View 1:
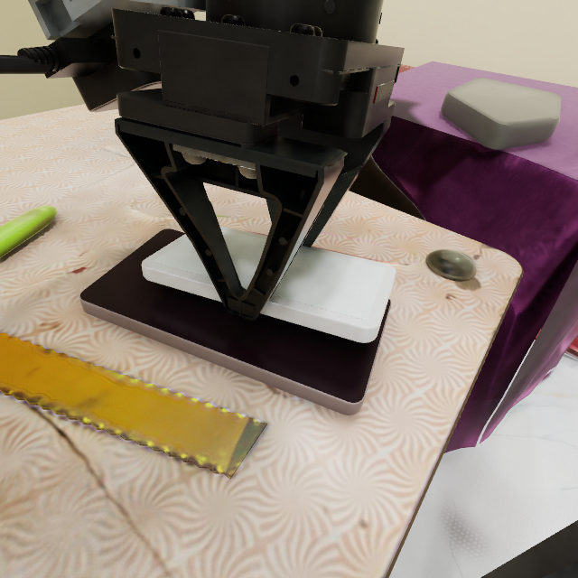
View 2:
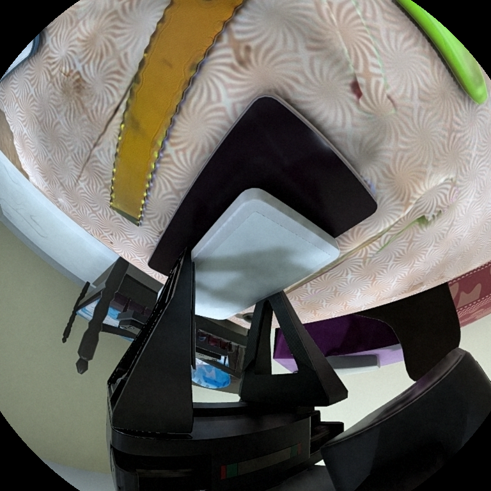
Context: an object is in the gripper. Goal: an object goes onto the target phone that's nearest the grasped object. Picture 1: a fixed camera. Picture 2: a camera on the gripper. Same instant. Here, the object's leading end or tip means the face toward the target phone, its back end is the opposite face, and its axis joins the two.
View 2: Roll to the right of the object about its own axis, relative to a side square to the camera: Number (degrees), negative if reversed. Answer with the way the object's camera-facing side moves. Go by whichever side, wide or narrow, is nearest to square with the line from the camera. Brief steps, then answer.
Across its leading end, its midline runs from (184, 258) to (267, 287)
Square to the camera, that would run from (181, 273) to (279, 274)
So it's rolled about 33° to the right
Final answer: 33
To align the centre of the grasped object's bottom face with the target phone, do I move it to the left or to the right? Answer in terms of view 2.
Left
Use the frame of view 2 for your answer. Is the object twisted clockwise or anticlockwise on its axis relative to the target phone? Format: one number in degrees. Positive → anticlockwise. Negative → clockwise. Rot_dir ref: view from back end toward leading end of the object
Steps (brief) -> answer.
Across its leading end, its midline runs from (184, 258) to (267, 287)
Matched to the target phone, that would run from (184, 258) to (268, 286)
So it's rolled about 1° clockwise
Final answer: -1
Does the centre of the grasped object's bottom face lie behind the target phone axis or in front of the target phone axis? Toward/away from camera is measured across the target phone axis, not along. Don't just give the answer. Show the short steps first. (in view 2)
View 2: leading end at (230, 274), target phone at (233, 244)
View 1: leading end at (271, 278), target phone at (241, 296)
Let g be the gap along the axis, d the offset away from view 2's camera, and s the offset to the right in view 2
s ≈ 1.9 mm
In view 2 it looks 16.9 mm out along the axis: 0.78 g + 0.63 d - 0.01 s = 16.9
In view 1 it looks 14.5 mm across the axis (right is positive): 1.0 d + 0.01 s = 14.5
Solving: g = 10.0 mm, d = 14.5 mm
Final answer: Behind
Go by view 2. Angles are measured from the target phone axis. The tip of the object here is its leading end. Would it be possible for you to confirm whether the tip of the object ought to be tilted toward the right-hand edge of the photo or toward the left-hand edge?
It ought to be tilted toward the right-hand edge.
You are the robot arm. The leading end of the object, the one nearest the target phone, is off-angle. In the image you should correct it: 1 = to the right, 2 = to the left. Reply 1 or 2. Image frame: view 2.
1
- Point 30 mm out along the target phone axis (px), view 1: (241, 247)
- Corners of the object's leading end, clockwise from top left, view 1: (137, 278), (204, 233), (395, 279), (373, 347)
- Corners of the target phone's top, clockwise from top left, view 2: (263, 86), (383, 209), (223, 301), (144, 266)
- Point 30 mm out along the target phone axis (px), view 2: (222, 294)
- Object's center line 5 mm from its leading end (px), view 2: (230, 282)
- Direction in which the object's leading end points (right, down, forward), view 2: [-0.03, -0.78, 0.63]
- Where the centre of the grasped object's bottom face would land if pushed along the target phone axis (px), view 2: (233, 260)
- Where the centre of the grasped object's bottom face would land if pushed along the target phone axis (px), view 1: (270, 294)
